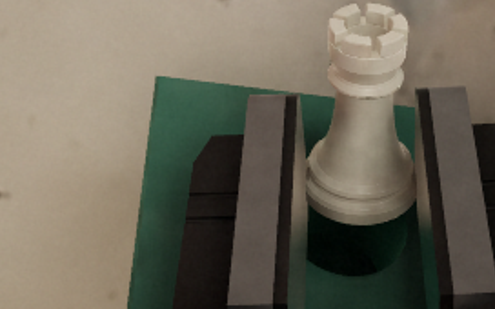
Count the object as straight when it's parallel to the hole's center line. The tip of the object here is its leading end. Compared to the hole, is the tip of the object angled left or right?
Right.
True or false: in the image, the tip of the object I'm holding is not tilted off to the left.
True
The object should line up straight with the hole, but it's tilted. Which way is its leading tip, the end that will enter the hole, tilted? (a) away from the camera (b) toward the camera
b
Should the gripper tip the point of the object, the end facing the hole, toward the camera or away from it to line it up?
Away from it
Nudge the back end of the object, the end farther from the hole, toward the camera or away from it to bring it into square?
Toward the camera
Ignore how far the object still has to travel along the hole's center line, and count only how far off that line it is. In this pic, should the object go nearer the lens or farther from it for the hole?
Nearer
